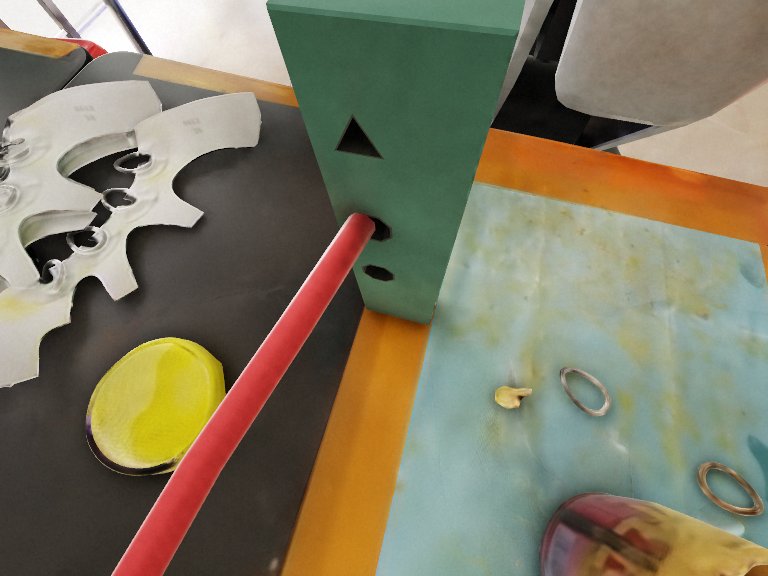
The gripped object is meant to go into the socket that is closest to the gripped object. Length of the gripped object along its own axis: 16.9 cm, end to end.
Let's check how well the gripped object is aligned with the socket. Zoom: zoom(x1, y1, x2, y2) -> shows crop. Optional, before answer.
zoom(280, 160, 410, 290)
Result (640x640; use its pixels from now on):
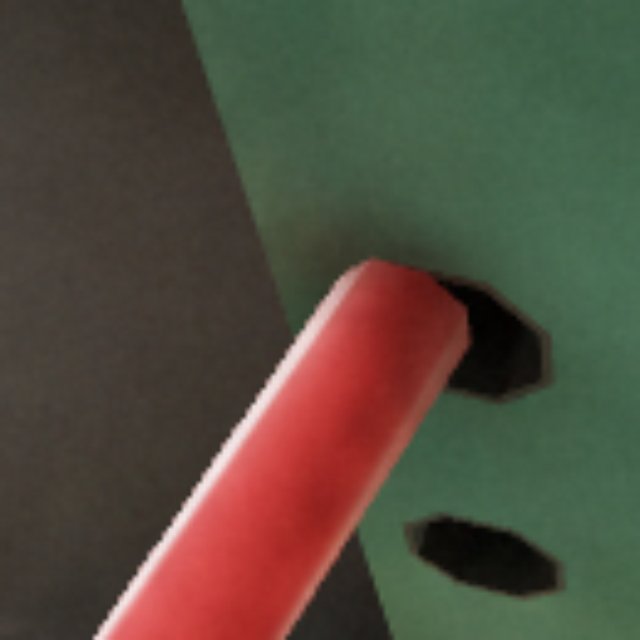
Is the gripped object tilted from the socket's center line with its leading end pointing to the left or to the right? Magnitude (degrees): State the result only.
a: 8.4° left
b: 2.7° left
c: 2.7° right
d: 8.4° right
d
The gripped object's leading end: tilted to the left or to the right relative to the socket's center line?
Right
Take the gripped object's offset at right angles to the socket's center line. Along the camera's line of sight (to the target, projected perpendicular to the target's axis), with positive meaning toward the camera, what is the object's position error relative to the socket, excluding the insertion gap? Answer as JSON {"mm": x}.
{"mm": 4.1}
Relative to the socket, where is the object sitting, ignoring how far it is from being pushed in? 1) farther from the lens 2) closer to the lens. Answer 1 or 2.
2
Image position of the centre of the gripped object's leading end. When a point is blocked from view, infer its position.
(409, 304)
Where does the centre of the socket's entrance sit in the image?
(448, 337)
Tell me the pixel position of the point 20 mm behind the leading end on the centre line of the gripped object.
(264, 561)
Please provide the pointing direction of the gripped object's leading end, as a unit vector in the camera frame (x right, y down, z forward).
[0.41, -0.84, 0.35]
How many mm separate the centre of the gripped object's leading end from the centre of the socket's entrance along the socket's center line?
1.1 mm
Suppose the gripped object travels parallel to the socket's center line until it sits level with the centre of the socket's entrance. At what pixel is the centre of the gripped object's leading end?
(414, 290)
